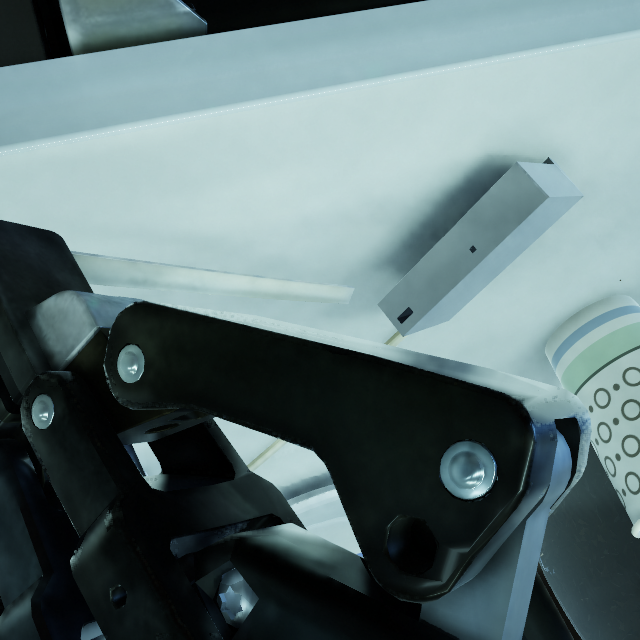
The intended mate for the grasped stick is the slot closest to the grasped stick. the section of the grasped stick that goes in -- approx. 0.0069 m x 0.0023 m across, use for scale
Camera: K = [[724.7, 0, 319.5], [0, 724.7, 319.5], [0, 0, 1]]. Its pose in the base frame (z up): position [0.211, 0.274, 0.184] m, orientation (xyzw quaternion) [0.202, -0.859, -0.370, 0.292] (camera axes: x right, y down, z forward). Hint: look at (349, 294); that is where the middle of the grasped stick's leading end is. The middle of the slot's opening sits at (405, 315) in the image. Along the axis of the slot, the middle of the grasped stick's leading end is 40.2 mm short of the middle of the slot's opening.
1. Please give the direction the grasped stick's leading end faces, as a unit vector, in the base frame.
[-0.94, 0.19, -0.29]

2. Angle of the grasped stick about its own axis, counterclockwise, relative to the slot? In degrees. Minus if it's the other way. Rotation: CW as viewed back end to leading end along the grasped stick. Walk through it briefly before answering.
Across its leading end, its midline runs from (345, 303) to (352, 286)
Matched to the slot, that would run from (342, 300) to (355, 289)
So it's rolled about 26° counterclockwise
So: 26

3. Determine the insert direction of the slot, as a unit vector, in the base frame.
[-0.93, 0.00, -0.36]

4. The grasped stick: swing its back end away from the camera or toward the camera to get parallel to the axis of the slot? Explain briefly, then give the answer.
Leading end at (349, 294)
50 mm back along its center line: (273, 286)
If it were straight, that would be at (261, 314)
The difference has a component of 16.6 px toward the camera
At about 2.52 px/mm, that's 16.6 / 2.52 = 6.6 mm
Its back end leans asin(6.6 / 50) = 8° that way, so its leading end points away from the camera
So: away

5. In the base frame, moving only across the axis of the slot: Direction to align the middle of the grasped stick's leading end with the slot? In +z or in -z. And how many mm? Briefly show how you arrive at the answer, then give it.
Move down in the image ≈ 13.1 mm, along [-0.32, 0.48, 0.82]
Move away from the camera ≈ 2.5 mm, along [0.17, 0.88, -0.45]
z: 13.1 × 0.82 + 2.5 × -0.45 = 9.6 mm
So: +z, 9.6 mm

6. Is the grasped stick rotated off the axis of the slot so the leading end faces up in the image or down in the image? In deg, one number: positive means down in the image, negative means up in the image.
8

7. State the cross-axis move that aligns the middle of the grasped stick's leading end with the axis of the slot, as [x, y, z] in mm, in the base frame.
[-3.7, 8.5, 9.6]

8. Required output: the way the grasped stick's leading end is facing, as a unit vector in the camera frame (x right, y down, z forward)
[0.50, 0.02, 0.87]

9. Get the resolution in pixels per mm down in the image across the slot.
2.4

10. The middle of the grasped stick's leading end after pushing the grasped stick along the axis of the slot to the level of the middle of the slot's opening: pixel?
(402, 283)
